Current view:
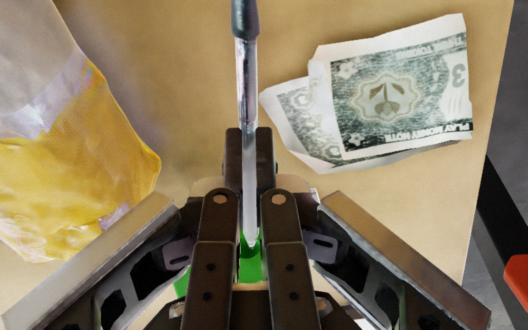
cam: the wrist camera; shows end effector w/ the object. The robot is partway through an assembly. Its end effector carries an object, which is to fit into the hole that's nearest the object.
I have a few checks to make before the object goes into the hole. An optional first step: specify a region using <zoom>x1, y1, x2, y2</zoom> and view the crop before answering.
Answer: <zoom>220, 180, 320, 280</zoom>
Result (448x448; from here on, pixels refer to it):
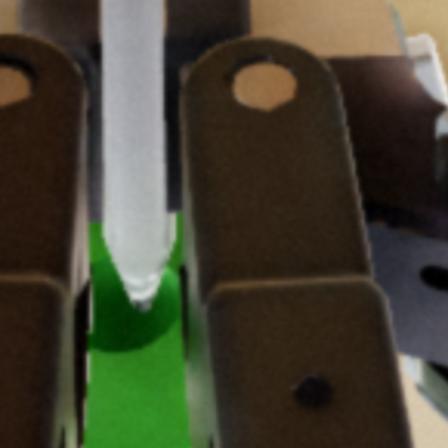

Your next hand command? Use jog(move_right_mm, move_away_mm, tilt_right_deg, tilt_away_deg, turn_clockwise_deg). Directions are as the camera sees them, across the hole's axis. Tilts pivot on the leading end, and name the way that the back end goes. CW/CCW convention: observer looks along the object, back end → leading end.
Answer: jog(-2.0, 3.0, -8, -3, 0)
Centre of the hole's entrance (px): x=123, y=302
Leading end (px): x=142, y=304
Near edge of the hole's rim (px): x=135, y=351
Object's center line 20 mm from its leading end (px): x=137, y=183
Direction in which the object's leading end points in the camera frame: [0.01, 0.75, 0.66]
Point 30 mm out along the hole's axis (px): x=78, y=137
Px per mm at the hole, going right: 8.8
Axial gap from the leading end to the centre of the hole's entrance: 2.8 mm
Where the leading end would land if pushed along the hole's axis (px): x=146, y=318
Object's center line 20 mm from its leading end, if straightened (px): x=114, y=196
